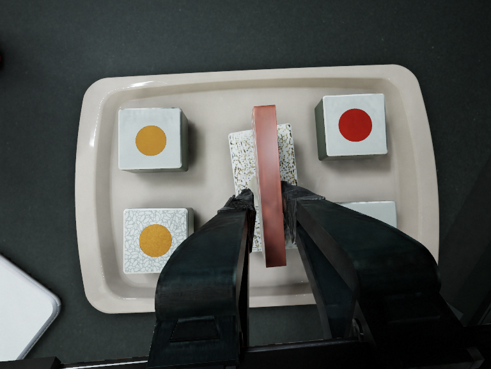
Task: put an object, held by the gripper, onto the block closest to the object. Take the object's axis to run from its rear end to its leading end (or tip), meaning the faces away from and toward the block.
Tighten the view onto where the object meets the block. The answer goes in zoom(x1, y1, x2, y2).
zoom(150, 80, 390, 320)
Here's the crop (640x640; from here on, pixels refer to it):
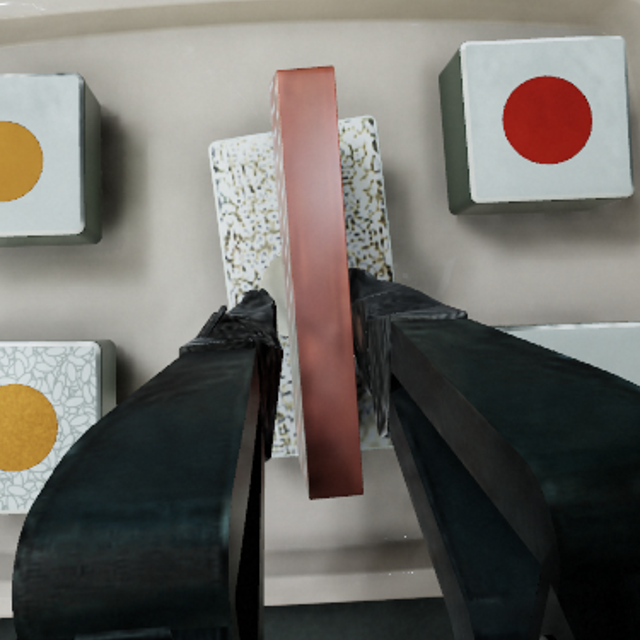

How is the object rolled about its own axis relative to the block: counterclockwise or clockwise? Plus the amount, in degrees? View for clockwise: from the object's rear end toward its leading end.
clockwise, 1 deg

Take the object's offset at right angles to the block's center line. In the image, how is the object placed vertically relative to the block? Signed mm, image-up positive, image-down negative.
+1.9 mm

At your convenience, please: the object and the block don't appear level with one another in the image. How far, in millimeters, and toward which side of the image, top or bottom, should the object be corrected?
Toward the bottom, 1.9 mm

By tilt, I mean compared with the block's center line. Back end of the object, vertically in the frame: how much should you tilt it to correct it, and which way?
11°, up

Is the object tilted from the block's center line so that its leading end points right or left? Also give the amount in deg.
left, 1 deg

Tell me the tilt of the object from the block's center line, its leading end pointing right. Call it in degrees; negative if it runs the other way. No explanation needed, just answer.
-1

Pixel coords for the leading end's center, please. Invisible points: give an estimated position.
[307, 274]

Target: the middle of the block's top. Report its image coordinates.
[310, 286]

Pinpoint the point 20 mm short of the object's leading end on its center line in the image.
[318, 288]

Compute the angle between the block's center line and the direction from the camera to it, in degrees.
6 deg

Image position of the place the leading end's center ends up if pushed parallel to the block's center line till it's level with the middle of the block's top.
[303, 277]

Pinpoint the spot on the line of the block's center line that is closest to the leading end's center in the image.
[314, 283]
